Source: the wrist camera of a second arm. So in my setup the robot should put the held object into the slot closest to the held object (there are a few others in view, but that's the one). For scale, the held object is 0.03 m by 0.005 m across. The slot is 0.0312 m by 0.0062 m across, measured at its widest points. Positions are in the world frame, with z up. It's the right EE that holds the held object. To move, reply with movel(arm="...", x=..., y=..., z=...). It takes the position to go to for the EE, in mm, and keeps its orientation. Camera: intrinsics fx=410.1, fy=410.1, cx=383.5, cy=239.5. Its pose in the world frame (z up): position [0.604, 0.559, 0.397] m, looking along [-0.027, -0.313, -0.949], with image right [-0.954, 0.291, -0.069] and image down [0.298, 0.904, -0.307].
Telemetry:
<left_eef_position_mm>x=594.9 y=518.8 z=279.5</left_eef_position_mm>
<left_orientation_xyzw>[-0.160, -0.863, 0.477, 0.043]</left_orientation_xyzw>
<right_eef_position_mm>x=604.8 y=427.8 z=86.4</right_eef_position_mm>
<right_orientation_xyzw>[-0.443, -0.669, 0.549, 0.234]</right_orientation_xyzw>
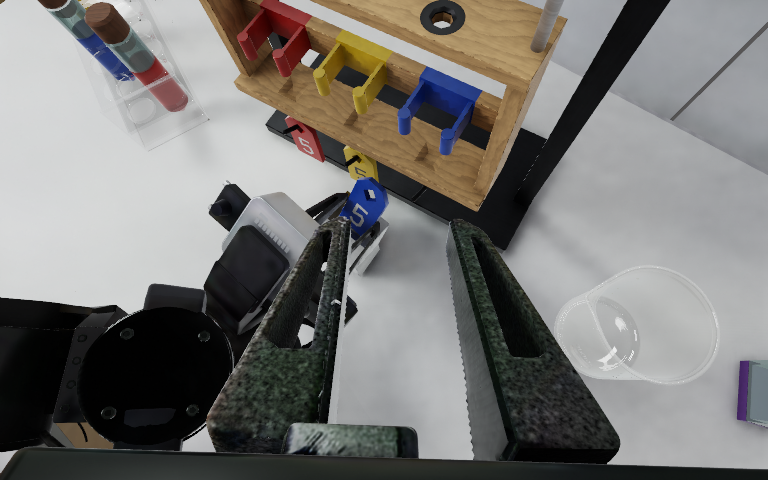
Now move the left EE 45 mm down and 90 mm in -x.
movel(arm="left", x=504.9, y=518.8, z=234.5)
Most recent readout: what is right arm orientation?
[-0.443, -0.669, 0.549, 0.234]
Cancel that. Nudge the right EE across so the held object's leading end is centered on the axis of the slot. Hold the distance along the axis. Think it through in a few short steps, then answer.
Now at x=604.8 y=427.8 z=86.4
Move by x=0.5 y=-0.3 z=0.2
x: 604.8 + 0.5 = 605.3
y: 427.8 - 0.3 = 427.5
z: 86.4 + 0.2 = 86.6
=> movel(arm="right", x=605.3, y=427.5, z=86.6)
